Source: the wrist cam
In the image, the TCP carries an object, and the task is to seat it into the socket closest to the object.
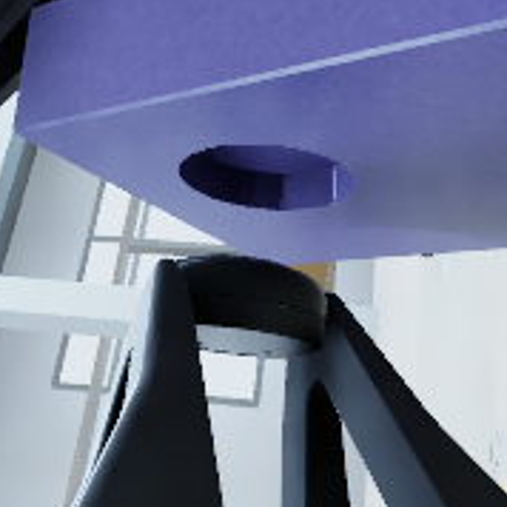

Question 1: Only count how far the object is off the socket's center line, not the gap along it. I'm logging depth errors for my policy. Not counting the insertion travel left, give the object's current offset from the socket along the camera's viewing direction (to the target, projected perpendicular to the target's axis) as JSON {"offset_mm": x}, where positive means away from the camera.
{"offset_mm": -3}
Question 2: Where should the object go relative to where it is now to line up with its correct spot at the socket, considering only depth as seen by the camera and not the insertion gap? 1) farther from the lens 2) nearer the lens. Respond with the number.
1
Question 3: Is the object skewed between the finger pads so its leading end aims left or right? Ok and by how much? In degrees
Left, 1°
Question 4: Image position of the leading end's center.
(241, 269)
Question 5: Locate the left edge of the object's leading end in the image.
(164, 260)
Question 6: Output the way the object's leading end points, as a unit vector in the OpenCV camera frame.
[0.12, -0.98, 0.18]
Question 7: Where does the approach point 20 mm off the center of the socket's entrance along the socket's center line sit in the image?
(256, 291)
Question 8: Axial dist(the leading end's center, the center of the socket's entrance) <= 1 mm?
No
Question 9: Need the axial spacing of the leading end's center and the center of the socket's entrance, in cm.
1.7 cm
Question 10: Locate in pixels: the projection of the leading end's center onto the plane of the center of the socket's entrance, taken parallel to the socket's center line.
(250, 172)
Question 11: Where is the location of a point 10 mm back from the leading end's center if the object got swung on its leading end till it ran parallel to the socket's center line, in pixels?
(235, 327)
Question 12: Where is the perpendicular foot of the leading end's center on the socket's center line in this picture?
(257, 275)
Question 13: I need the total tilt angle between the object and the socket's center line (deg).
1°
